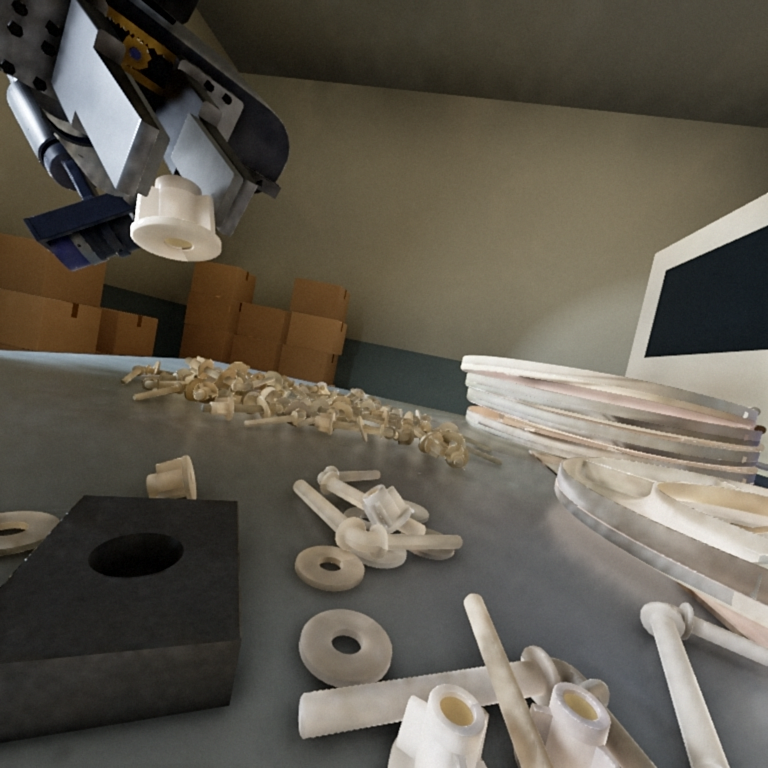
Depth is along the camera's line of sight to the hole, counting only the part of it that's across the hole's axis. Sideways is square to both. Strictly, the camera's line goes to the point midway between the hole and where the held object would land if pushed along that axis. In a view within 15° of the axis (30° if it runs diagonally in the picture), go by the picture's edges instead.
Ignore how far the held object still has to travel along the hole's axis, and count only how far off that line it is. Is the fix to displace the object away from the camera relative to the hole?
No
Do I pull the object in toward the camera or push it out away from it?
Pull it in toward the camera, 7 mm.
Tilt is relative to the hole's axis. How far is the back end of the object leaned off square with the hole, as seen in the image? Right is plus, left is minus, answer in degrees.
-7.1°
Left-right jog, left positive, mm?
-3 mm
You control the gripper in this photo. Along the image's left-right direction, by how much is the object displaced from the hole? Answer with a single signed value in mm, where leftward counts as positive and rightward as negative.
+3 mm
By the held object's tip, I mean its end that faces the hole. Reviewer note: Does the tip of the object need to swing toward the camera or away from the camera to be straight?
The tip needs to swing 15.2° away from the camera.
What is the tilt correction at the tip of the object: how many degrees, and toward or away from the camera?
15.2° away from the camera
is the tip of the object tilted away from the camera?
no
